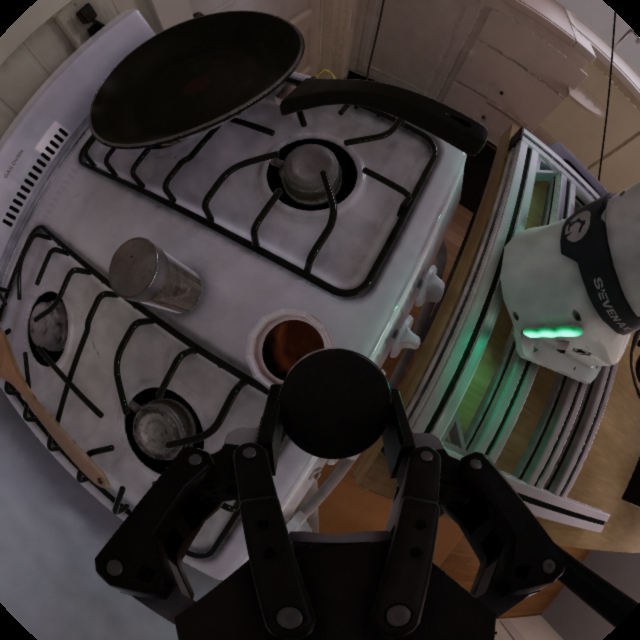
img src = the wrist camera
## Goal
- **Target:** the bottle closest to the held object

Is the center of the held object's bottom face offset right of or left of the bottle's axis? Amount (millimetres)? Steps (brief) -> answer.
Leading end at (332, 398), bottle at (287, 351)
Gap along the axis ≈ 5.7 mm
Pushed straight on, it lands at (332, 396)
Its miss has a component of 44.2 px right
Scale that way ≈ 2.0 px/mm
Offset = 44.2 / 2.0 = 22.1 mm
Answer: Right, 22.1 mm
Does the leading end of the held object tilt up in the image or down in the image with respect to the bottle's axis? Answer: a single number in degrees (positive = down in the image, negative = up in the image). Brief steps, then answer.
Leading end at (332, 398)
10 mm back along its center line: (334, 402)
If it were straight, that would be at (334, 402)
The difference has a component of 0.3 px down in the image
At about 2.16 px/mm, that's 0.3 / 2.16 = 0.1 mm
Its back end leans asin(0.1 / 10) = 1° that way, so its leading end points up in the image
Answer: -1
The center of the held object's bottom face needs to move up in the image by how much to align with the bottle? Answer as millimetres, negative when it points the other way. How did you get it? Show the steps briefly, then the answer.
Leading end at (332, 398), bottle at (287, 351)
Gap along the axis ≈ 5.7 mm
Pushed straight on, it lands at (332, 396)
Its miss has a component of 45.1 px down in the image
Scale that way ≈ 1.98 px/mm
Offset = 45.1 / 1.98 = 22.8 mm
Answer: 22.8
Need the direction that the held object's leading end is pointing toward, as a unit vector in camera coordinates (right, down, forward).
[-0.04, 0.08, 1.00]
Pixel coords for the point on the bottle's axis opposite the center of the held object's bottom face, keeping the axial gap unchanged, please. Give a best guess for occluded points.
(286, 352)
